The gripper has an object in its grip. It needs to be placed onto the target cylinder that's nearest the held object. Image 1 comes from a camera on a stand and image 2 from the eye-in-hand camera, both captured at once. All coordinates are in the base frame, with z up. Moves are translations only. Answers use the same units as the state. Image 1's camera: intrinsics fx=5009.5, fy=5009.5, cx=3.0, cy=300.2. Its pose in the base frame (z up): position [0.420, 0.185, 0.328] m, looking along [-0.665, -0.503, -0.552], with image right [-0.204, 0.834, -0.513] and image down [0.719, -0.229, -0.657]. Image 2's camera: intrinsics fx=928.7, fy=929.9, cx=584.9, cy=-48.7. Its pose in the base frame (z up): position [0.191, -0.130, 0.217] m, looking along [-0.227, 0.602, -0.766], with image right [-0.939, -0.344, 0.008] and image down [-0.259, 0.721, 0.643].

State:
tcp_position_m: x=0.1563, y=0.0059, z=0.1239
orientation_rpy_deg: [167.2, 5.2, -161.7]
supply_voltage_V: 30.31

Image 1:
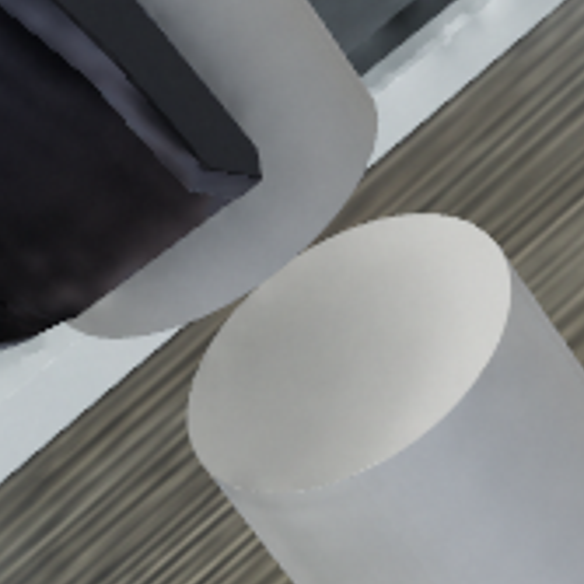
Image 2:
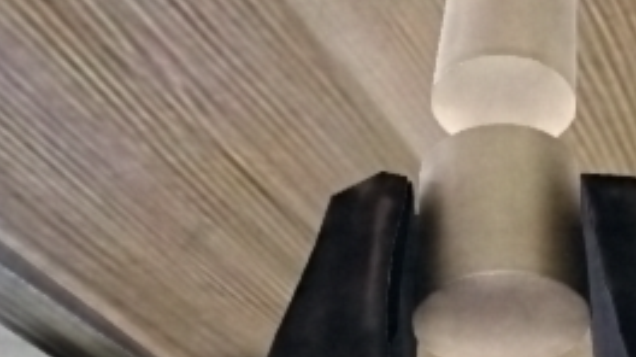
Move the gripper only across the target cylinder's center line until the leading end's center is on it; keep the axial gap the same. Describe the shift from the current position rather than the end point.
x=-0.0001, y=0.0018, z=0.0000
